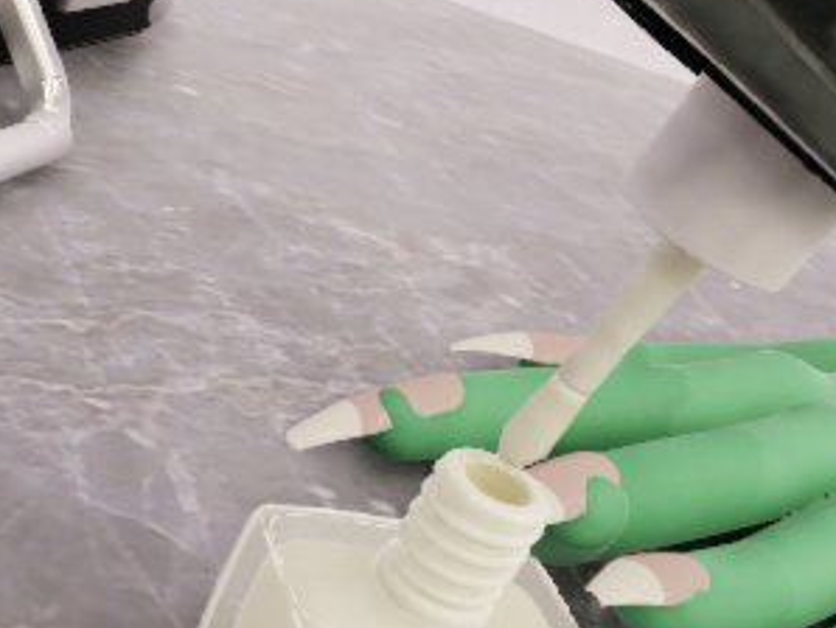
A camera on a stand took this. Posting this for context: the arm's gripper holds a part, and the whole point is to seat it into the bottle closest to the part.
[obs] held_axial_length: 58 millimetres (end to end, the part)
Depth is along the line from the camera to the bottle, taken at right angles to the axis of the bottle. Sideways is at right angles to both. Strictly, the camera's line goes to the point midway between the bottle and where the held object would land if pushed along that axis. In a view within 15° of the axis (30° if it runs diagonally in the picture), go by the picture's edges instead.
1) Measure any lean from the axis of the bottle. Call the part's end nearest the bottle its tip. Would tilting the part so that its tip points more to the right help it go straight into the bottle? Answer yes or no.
yes
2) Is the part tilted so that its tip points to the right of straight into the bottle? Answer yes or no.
no
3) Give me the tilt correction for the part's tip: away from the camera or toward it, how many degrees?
Away from the camera, 3°
